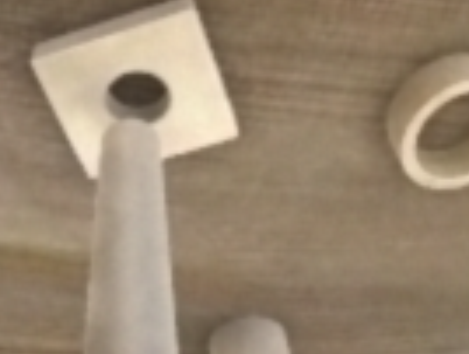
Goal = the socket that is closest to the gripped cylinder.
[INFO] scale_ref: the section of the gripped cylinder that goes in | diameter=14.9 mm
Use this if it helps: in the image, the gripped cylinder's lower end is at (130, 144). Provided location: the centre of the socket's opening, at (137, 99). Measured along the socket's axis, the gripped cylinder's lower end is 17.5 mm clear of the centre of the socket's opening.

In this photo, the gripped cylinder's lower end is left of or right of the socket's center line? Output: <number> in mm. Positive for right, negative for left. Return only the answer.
-2

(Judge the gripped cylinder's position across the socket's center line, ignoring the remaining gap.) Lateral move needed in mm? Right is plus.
2 mm

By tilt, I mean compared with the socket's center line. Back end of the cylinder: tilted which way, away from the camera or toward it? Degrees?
Toward the camera, 10°

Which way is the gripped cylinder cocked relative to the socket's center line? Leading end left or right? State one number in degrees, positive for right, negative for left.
-1

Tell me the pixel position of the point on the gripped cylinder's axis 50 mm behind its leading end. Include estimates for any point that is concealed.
(133, 263)

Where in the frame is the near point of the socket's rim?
(137, 72)

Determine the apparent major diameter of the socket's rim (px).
64 px

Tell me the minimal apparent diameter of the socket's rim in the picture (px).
53 px

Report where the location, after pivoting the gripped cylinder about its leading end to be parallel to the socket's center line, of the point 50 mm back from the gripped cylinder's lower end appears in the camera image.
(131, 295)

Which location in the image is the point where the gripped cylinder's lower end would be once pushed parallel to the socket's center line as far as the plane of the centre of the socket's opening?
(130, 105)
